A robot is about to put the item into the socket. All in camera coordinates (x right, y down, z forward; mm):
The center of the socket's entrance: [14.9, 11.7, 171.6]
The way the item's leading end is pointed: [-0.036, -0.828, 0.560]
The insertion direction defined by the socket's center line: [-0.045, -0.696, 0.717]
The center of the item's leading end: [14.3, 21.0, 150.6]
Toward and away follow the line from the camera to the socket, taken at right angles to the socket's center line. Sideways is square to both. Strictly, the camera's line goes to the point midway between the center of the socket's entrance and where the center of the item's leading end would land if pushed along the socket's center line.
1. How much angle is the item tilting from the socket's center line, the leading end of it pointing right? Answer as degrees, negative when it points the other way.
2
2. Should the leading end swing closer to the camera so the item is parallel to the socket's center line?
no
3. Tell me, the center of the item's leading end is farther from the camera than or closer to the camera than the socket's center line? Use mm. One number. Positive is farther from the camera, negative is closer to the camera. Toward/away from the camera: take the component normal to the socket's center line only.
-8
